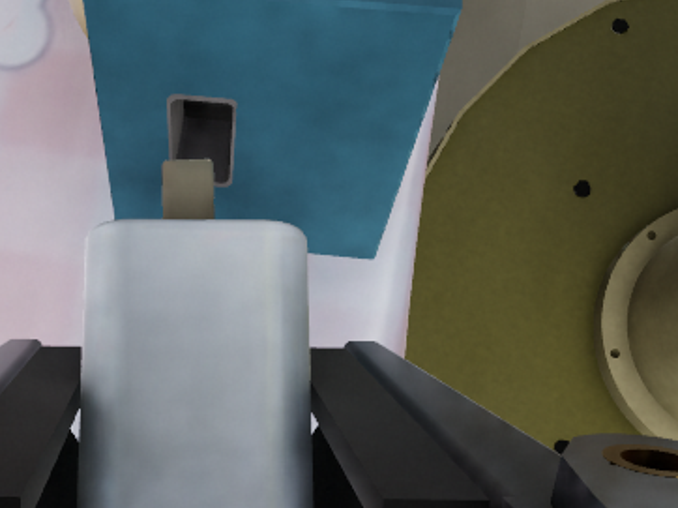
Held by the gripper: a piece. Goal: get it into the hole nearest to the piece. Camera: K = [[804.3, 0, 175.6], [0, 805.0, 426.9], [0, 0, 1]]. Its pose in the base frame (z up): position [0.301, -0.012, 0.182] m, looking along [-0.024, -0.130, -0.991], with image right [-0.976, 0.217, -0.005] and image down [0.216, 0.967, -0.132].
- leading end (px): (189, 183)
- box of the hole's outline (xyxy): [169, 98, 233, 183]
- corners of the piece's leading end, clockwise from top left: (161, 157), (213, 156), (214, 206), (168, 206)
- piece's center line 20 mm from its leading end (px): (188, 318)
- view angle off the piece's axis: 63 degrees
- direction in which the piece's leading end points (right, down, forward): [0.01, -0.98, 0.18]
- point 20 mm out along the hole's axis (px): (184, 250)
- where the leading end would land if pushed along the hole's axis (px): (200, 116)
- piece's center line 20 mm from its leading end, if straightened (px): (170, 303)
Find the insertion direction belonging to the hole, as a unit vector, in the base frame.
[-0.34, -0.90, -0.26]
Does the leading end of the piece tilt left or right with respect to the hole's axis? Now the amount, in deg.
left, 8 degrees
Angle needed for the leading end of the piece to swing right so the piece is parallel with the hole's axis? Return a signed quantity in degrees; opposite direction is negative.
8
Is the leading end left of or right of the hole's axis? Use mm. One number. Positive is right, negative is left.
-0.8
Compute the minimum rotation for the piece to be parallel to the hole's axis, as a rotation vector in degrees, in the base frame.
[12, -3, -7]
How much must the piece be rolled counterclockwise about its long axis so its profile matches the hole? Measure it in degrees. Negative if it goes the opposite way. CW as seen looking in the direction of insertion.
-1
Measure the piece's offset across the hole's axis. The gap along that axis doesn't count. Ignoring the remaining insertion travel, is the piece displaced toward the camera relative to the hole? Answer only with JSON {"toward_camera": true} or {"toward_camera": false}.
{"toward_camera": true}
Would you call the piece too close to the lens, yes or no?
Yes
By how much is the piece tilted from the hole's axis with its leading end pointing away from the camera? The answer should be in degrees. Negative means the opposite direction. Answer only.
-12
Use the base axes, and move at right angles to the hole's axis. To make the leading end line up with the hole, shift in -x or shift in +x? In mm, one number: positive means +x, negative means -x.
0.1
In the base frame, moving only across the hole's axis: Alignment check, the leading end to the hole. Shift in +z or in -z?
-z
